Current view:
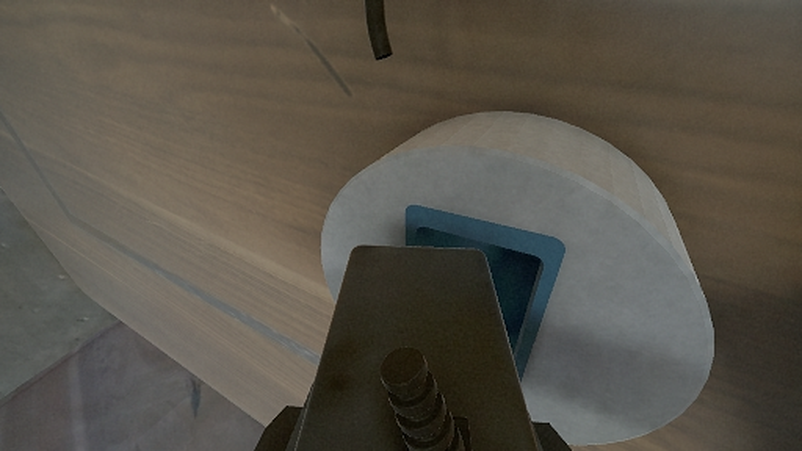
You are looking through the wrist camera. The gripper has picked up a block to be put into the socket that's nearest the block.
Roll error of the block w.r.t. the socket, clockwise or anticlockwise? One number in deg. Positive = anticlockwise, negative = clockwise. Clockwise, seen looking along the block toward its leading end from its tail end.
-1.9
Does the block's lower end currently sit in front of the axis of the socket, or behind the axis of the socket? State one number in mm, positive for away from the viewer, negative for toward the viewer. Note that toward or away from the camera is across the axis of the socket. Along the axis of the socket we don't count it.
-0.5
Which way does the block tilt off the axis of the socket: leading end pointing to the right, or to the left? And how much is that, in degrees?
24.2° left
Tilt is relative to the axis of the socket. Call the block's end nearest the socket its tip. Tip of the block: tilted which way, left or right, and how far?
24.2° to the left
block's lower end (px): (414, 325)
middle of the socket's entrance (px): (463, 323)
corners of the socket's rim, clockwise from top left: (415, 224), (546, 258), (502, 403), (414, 362)
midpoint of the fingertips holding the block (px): (414, 441)
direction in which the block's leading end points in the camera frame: [0.05, -0.57, 0.82]
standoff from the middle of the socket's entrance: 9.2 mm
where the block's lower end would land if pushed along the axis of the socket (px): (427, 302)
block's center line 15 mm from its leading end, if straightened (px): (386, 372)
